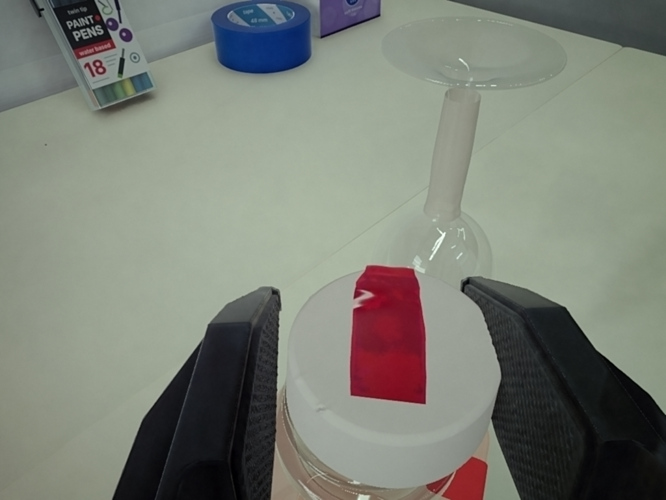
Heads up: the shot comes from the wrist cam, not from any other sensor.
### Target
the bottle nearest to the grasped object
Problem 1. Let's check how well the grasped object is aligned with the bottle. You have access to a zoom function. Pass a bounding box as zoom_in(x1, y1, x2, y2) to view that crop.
zoom_in(180, 140, 540, 500)
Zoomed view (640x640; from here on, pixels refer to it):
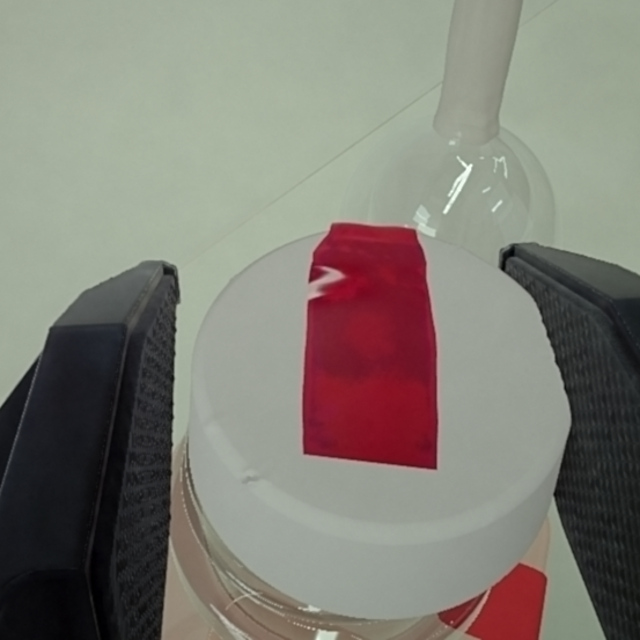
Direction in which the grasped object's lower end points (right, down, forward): [0.01, 0.72, 0.69]
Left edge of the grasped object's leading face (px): [193, 410]
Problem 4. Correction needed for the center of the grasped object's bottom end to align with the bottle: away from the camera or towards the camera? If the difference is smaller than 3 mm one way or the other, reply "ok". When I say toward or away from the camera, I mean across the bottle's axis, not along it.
ok
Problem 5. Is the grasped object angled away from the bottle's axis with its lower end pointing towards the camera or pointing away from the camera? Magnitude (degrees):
Away, 1°
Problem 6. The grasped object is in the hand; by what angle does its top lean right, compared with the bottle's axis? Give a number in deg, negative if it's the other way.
0
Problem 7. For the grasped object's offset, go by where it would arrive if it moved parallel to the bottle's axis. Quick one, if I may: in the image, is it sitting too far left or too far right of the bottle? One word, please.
right
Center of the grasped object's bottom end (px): [370, 434]
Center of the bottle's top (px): [340, 438]
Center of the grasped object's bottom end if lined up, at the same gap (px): [341, 429]
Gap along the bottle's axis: 1.9 mm
